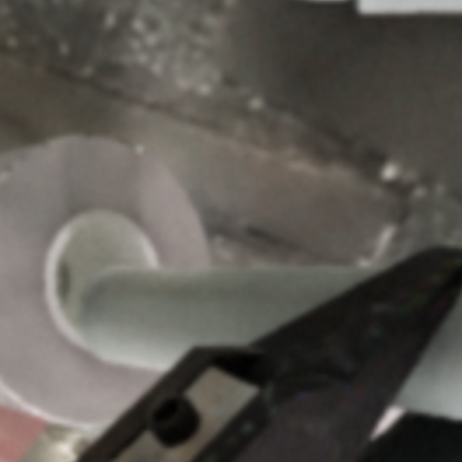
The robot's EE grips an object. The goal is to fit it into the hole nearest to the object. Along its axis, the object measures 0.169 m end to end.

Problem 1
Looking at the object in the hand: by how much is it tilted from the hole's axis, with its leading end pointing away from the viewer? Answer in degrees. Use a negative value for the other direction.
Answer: 1

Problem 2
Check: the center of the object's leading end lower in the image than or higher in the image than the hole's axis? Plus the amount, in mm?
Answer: 7.2 mm lower

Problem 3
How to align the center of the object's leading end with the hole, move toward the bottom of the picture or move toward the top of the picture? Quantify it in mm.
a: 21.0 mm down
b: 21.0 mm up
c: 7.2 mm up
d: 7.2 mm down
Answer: c

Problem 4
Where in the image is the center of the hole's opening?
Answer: [105, 282]

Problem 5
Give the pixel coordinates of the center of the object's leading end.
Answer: [114, 314]

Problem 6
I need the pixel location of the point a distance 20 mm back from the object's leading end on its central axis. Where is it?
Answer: [169, 318]

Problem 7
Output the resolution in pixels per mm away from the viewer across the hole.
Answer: 3.7

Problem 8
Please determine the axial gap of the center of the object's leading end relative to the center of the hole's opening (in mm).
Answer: 2.2

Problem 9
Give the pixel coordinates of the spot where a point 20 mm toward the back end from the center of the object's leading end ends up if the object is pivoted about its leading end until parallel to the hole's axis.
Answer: [170, 319]

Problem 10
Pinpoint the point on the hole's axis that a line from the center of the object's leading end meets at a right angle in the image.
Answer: [111, 282]

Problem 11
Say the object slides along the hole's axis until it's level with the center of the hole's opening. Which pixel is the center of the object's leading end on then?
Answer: [108, 314]
